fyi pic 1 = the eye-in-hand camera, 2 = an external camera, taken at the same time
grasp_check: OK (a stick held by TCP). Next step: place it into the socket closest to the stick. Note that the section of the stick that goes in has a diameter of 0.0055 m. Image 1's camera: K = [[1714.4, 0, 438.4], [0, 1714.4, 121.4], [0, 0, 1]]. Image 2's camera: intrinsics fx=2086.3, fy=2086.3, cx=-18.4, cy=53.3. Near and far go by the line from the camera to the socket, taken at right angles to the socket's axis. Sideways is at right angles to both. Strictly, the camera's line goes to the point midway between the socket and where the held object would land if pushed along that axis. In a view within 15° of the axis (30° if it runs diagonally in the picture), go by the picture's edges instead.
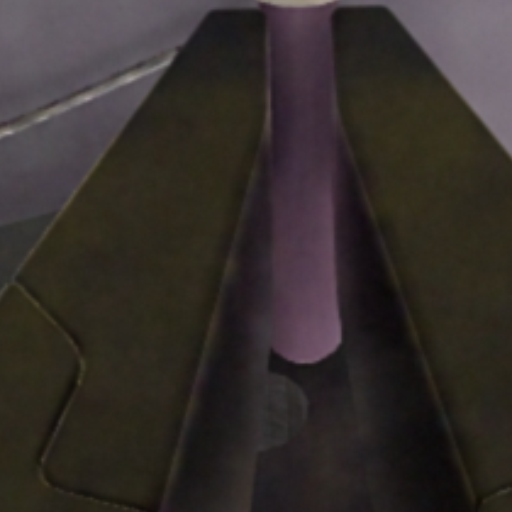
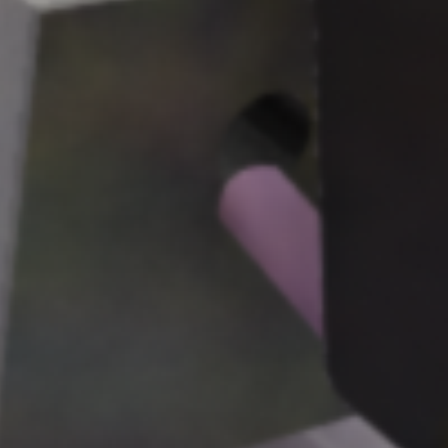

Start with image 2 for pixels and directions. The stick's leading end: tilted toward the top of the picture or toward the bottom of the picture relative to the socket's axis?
Up
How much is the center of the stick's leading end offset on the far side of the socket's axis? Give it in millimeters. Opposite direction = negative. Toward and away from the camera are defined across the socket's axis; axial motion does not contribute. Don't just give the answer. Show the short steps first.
Image 2: leading end at (246, 190), socket at (264, 142)
Image 1: leading end at (305, 346), socket at (253, 410)
Let g be the gap along the axis, d the offset away from image 2's camera, and s the offset downward in image 2
s ≈ 3.6 mm
In image 2 it looks 1.1 mm out along the axis: 0.74 g + 0.67 d - 0.01 s = 1.1
In image 1 it looks 4.3 mm across the axis (right is positive): -0.92 d + 0.4 s = 4.3
Solving: g = 4.3 mm, d = -3.1 mm
Final answer: -3.1
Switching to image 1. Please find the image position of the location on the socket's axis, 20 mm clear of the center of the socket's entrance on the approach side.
(240, 214)
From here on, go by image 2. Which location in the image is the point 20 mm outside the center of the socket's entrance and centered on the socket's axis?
(437, 281)
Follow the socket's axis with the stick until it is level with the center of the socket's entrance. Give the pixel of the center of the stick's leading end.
(212, 161)
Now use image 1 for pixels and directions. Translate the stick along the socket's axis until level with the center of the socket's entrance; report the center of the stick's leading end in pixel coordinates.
(306, 386)
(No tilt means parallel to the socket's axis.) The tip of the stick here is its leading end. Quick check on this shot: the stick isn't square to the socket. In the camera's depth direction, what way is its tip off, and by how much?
Toward the camera, 7°
